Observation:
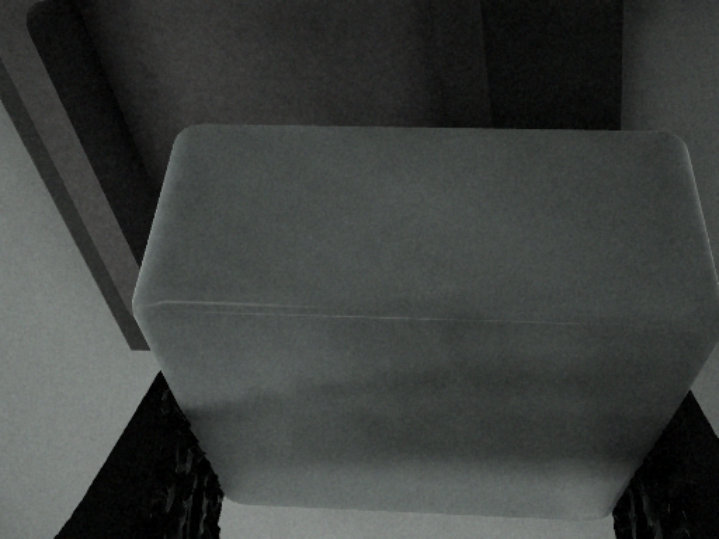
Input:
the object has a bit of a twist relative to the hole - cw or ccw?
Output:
cw
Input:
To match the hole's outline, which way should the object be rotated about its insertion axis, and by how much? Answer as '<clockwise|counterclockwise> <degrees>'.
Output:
counterclockwise 10
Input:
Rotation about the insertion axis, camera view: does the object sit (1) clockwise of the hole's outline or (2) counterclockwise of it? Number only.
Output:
1
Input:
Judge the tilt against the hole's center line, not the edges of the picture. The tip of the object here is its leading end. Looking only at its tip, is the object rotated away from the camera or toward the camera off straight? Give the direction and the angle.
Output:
Toward the camera, 11°
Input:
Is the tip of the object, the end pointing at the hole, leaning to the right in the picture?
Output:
No
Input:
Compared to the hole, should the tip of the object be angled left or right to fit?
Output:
Right.
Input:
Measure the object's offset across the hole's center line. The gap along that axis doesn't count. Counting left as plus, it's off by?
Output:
-28 mm
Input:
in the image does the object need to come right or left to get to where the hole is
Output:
left
